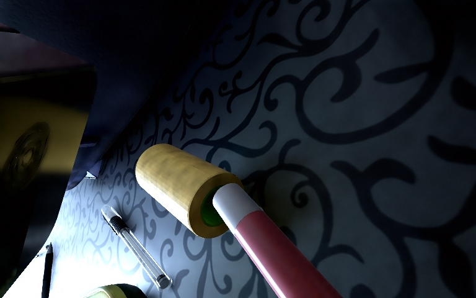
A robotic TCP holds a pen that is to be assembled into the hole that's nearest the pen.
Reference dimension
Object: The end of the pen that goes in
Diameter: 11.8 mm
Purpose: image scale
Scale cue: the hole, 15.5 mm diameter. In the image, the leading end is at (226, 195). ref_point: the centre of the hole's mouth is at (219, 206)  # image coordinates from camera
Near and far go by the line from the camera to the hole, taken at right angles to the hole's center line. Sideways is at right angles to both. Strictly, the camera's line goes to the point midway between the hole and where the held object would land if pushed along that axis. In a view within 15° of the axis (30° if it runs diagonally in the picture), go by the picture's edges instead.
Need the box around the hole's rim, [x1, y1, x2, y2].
[202, 187, 234, 224]
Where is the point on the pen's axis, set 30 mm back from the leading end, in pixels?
(280, 261)
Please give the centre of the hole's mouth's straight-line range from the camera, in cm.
10.7 cm
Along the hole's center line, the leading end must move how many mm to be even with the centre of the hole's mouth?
10.4 mm
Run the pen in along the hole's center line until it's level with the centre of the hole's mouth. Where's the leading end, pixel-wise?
(209, 185)
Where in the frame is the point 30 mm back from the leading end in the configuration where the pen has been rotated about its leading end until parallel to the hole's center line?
(295, 235)
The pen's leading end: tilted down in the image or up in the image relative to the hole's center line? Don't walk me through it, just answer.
Up
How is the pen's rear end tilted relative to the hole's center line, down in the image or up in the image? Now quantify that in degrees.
Down, 15 deg
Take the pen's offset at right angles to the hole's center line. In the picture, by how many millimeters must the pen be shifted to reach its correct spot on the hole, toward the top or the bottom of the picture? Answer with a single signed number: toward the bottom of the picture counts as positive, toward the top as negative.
+4.7 mm
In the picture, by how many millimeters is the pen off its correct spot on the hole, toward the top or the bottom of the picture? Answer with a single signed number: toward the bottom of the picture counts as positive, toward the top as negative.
-4.7 mm
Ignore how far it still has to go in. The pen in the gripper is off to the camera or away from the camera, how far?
To the camera, 10.0 mm.
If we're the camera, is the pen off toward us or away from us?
toward us
